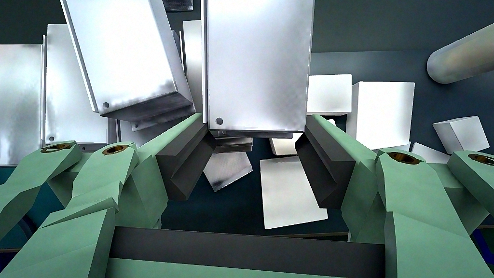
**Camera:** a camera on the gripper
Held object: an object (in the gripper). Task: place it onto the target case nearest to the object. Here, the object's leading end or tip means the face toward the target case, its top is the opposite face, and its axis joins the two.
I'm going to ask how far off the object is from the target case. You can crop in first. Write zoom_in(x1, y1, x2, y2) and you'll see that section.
zoom_in(130, 0, 400, 270)
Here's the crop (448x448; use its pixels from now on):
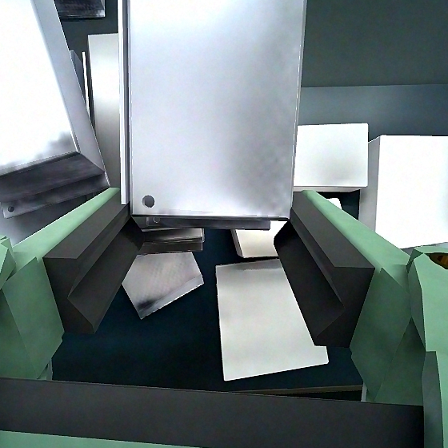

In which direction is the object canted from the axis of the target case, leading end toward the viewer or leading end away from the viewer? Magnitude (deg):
Away, 8 deg

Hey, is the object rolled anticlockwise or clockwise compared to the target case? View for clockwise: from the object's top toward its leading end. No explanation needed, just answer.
Clockwise

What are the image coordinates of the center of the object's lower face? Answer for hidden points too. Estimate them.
(211, 93)

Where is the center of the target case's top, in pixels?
(144, 128)

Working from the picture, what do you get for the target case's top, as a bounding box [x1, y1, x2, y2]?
[85, 25, 204, 233]

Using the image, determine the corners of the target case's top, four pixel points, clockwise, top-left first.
(85, 33), (187, 25), (204, 224), (101, 233)

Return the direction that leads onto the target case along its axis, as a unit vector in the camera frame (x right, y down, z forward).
[-0.02, 0.02, 1.00]

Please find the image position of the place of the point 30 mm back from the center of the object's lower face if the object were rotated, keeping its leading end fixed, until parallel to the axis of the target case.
(219, 37)

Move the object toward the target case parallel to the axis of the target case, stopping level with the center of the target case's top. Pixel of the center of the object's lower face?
(207, 120)
